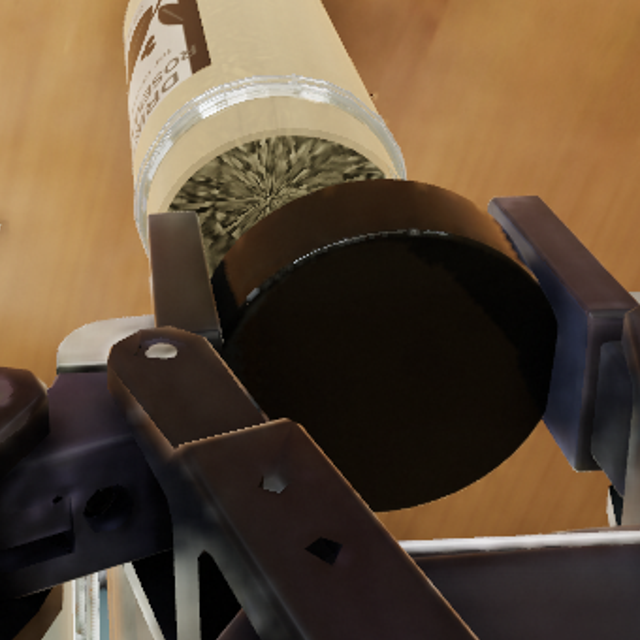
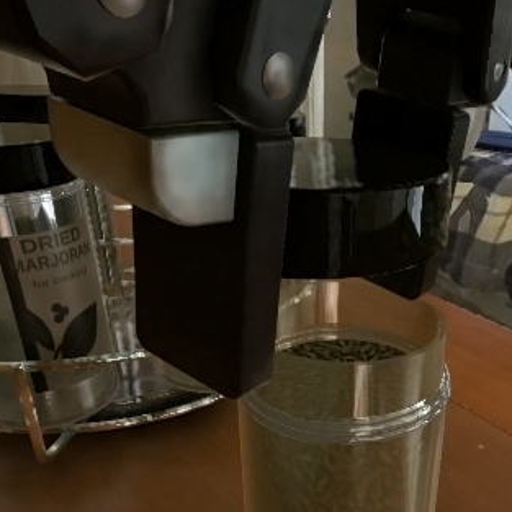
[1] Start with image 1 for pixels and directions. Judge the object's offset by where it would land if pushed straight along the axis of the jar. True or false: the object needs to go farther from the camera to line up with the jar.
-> False
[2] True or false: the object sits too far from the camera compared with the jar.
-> True
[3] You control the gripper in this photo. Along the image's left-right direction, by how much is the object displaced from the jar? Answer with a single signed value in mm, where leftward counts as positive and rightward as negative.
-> -7.5 mm
